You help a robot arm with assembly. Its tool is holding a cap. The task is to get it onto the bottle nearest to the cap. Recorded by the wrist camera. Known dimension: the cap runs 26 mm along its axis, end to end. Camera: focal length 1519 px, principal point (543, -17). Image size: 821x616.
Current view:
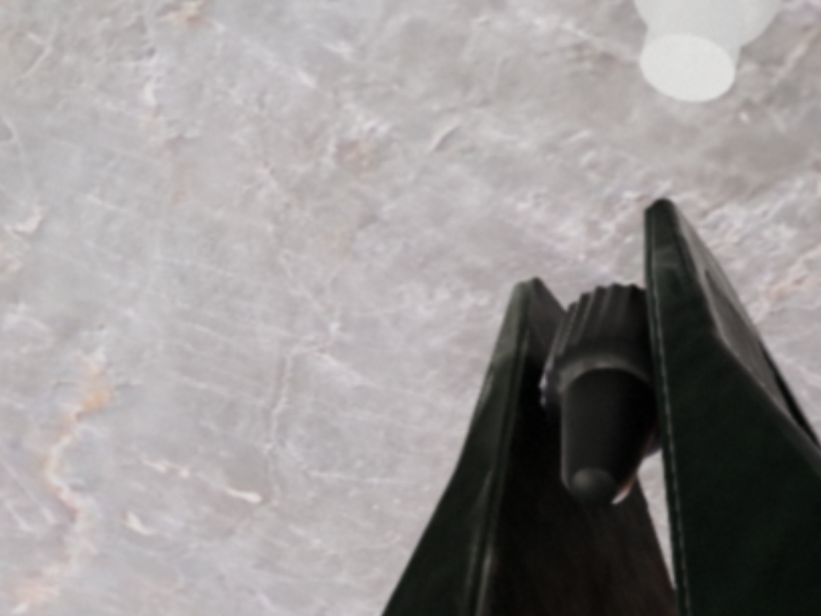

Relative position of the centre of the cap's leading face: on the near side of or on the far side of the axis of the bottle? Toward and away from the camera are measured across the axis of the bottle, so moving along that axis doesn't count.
far side
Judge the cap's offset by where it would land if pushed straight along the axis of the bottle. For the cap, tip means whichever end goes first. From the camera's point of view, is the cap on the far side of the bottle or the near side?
The far side
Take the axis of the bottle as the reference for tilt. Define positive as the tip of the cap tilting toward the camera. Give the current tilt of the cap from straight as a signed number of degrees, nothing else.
-25
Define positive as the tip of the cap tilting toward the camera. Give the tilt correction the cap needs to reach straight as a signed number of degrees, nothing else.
25
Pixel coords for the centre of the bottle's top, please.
(687, 68)
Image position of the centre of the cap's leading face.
(625, 344)
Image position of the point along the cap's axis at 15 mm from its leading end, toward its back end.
(608, 423)
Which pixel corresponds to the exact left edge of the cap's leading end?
(557, 327)
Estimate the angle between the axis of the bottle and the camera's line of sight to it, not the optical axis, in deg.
46
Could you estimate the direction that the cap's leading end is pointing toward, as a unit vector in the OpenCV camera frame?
[0.17, -0.30, 0.94]
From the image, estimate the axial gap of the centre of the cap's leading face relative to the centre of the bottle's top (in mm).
35
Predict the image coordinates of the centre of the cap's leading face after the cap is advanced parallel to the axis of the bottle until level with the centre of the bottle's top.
(676, 111)
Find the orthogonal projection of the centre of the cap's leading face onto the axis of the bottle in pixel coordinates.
(635, 303)
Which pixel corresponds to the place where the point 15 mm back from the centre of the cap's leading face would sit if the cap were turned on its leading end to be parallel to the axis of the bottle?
(598, 467)
